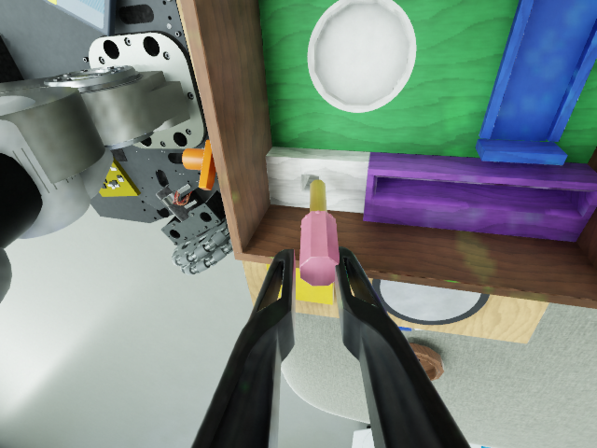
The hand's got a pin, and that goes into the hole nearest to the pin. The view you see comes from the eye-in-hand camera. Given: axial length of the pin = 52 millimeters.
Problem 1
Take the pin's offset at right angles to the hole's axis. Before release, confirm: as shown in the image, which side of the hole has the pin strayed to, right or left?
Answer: Right

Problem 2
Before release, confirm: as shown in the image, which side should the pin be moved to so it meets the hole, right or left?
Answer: Left

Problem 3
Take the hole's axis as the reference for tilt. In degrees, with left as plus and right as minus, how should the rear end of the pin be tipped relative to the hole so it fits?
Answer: +10°

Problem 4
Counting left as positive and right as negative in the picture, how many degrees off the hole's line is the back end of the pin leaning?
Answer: -10°

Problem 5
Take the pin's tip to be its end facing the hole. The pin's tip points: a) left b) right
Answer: a

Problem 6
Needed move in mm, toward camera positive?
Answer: -6.8 mm

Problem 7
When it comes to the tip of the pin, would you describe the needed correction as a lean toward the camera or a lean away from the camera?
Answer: Toward

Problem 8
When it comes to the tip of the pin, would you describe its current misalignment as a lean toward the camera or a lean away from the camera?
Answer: Away
